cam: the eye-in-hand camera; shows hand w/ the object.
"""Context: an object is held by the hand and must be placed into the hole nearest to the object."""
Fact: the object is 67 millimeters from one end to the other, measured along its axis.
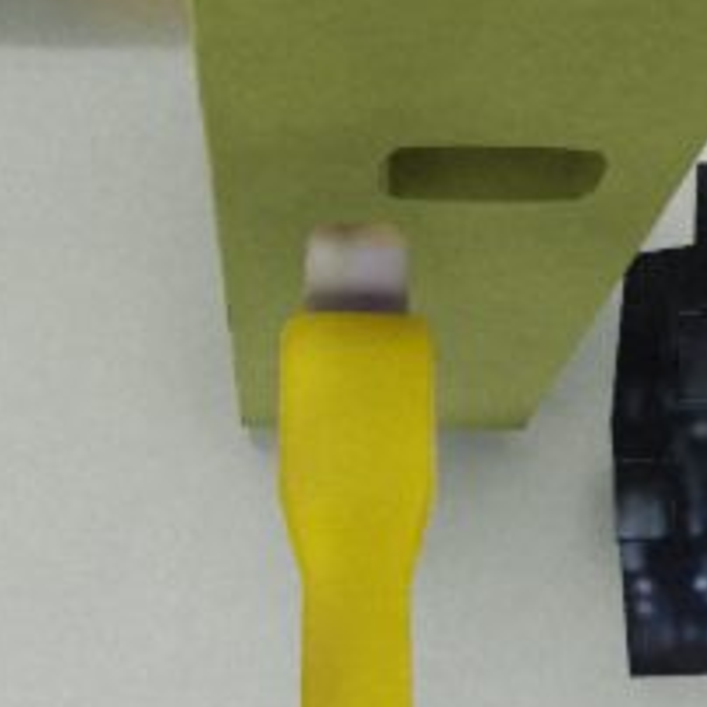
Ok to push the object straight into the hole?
Not yet. Tilt the object's tail end 14° further from the camera, pivoting on its leading end. Shift the object 9 mm to the right and 7 mm further from the camera. Then guide it straight in.
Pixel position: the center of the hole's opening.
[491, 175]
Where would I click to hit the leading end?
[357, 230]
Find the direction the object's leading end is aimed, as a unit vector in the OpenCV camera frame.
[0.00, -0.94, 0.35]
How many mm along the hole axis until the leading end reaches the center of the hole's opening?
6 mm
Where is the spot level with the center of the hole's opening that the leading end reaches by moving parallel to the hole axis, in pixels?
[357, 136]
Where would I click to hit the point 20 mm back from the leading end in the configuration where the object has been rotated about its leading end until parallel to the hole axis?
[356, 542]
